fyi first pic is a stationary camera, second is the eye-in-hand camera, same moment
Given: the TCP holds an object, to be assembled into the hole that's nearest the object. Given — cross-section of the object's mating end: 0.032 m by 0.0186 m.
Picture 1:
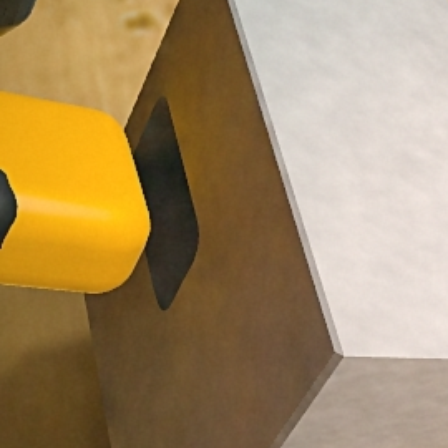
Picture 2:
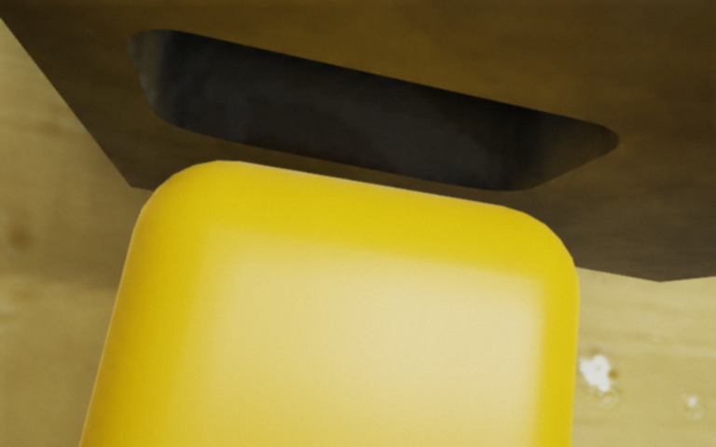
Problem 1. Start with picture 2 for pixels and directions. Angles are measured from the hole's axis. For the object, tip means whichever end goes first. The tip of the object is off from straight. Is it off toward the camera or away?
away
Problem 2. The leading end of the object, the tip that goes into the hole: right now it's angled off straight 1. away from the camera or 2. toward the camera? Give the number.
1
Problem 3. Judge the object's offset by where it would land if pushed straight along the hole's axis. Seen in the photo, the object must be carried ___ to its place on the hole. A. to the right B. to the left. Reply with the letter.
B
